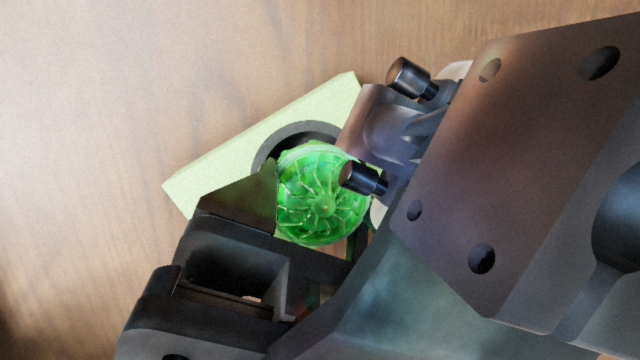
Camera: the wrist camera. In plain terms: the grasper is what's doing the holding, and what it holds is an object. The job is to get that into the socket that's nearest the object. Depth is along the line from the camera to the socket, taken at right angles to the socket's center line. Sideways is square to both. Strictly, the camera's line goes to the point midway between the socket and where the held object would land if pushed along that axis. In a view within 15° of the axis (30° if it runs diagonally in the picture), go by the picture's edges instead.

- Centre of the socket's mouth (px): [310, 179]
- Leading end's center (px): [313, 185]
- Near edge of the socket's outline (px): [289, 135]
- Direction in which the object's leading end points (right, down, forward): [-0.17, -0.27, 0.95]
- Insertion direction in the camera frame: [-0.16, -0.27, 0.95]
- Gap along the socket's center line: 2.1 mm
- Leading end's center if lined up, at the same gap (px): [310, 180]
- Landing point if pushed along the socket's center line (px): [312, 184]
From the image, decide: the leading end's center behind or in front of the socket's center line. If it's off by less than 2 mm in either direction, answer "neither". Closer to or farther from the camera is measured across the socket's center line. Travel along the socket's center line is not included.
Behind
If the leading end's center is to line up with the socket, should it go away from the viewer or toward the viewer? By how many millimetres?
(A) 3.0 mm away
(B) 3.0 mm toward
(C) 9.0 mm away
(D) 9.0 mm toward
B
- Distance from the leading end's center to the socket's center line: 3.0 mm
